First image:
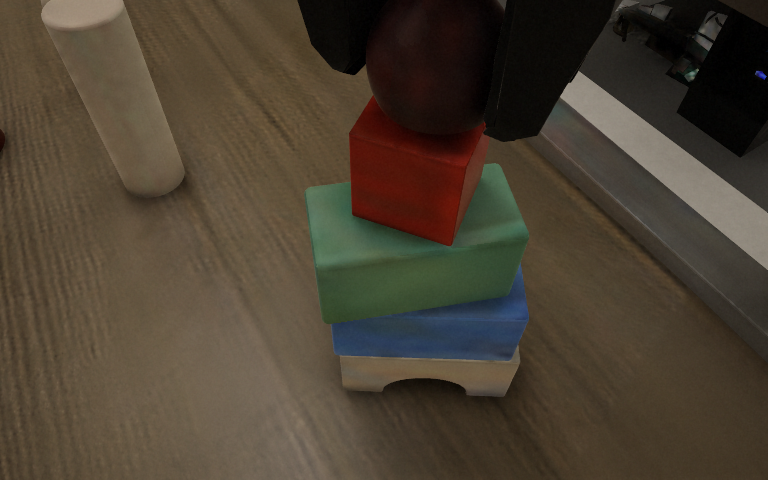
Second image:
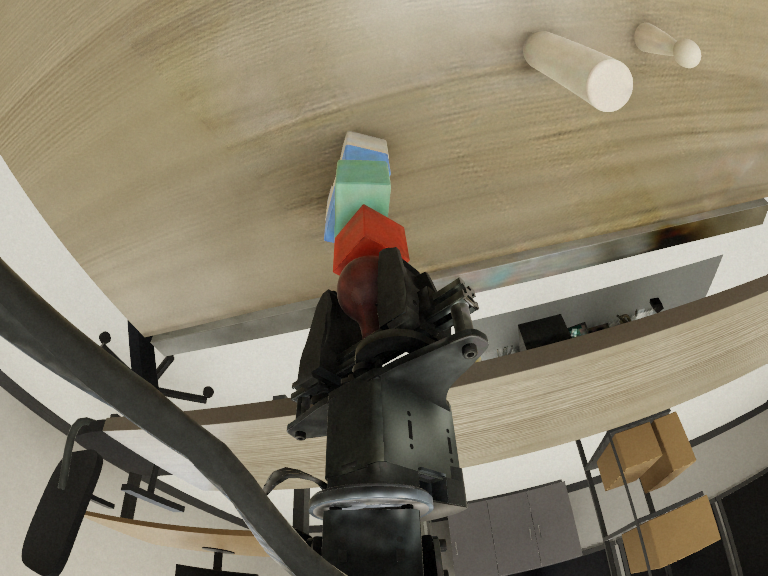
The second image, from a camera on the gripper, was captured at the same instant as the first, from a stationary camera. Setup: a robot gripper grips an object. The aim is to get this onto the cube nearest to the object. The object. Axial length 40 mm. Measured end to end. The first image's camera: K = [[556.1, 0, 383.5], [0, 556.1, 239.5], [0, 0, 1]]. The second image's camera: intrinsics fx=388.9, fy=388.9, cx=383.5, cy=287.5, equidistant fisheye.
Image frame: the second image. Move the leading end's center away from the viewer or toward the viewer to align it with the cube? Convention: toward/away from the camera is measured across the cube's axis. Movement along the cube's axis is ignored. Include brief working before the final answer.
The second image: leading end at (370, 276), cube at (370, 267)
The first image: leading end at (435, 94), cube at (426, 113)
Let g be the gap along the axis, d the offset away from the second image's camera, and s the offset to the right in the second image
s ≈ -0.4 mm
In the second image it looks 4.9 mm out along the axis: 0.66 g + 0.75 d = 4.9
In the first image it looks 1.7 mm across the axis (right is positive): 0.92 d - 0.38 s = 1.7
Solving: g = 5.5 mm, d = 1.7 mm
Final answer: toward

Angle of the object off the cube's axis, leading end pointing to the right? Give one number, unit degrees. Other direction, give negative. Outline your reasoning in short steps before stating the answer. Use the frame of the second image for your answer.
Leading end at (370, 276)
30 mm back along its center line: (371, 323)
If it were straight, that would be at (372, 322)
The difference has a component of 0.5 px to the left
At about 2.26 px/mm, that's 0.5 / 2.26 = 0.2 mm
Its rear end leans asin(0.2 / 30) = 0° that way
Final answer: 0

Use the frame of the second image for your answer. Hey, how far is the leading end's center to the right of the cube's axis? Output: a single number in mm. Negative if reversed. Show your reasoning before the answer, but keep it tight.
Leading end at (370, 276), cube at (370, 267)
Gap along the axis ≈ 5.5 mm
Pushed straight on, it lands at (369, 269)
Its miss has a component of 0.8 px to the left
Scale that way ≈ 1.98 px/mm
Offset = 0.8 / 1.98 = 0.4 mm
Final answer: -0.4
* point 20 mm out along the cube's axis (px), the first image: (433, 37)
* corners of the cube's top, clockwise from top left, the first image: (389, 66), (499, 92), (470, 168), (346, 135)
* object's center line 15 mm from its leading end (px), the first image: (443, 35)
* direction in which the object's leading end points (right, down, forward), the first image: [-0.03, 0.62, 0.79]
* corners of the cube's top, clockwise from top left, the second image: (362, 234), (410, 260), (377, 295), (331, 273)
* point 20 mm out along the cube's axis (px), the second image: (371, 295)
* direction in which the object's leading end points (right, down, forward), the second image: [-0.05, -0.70, 0.71]
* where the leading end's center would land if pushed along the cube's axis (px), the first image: (433, 113)

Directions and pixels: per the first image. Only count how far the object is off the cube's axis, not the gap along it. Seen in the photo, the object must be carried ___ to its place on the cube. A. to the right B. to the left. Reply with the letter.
B

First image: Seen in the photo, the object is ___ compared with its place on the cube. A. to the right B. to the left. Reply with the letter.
A
